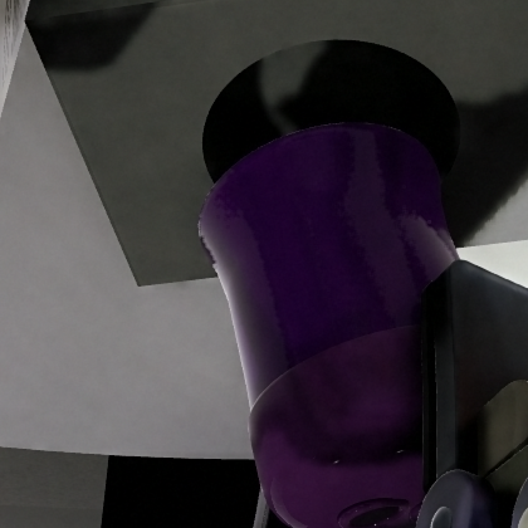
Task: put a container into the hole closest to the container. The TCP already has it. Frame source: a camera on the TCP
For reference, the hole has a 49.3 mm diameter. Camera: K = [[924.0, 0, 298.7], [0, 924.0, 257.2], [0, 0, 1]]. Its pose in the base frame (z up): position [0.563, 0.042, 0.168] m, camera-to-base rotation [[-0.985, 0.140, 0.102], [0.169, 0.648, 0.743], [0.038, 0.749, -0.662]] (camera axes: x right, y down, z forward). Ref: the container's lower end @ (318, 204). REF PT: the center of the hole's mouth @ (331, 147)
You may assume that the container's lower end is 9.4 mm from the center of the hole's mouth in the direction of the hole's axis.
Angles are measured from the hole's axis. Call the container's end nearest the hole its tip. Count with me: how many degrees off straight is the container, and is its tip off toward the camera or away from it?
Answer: 9 degrees, toward the camera.
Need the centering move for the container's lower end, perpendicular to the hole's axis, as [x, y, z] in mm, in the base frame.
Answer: [-3.9, -5.3, 0.0]
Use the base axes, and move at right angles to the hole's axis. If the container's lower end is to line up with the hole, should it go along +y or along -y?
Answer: -y
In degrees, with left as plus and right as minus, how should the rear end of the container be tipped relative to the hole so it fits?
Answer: +11°
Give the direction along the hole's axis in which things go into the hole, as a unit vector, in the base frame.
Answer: [0.00, 0.00, -1.00]
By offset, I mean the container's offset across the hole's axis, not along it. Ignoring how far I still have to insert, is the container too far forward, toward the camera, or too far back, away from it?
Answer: It's too far back.
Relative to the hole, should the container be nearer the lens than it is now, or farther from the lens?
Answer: Nearer
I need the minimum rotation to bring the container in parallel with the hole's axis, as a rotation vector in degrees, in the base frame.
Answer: [10, 10, 0]
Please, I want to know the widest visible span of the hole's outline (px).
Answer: 258 px
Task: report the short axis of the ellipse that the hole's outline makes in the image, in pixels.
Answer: 194 px
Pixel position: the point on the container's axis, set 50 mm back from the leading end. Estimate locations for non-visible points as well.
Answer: (395, 446)
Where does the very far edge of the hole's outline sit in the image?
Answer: (337, 234)
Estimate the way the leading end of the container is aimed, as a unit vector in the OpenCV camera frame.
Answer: [-0.24, -0.81, 0.54]
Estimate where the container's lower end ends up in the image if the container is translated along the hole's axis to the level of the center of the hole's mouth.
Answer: (315, 170)
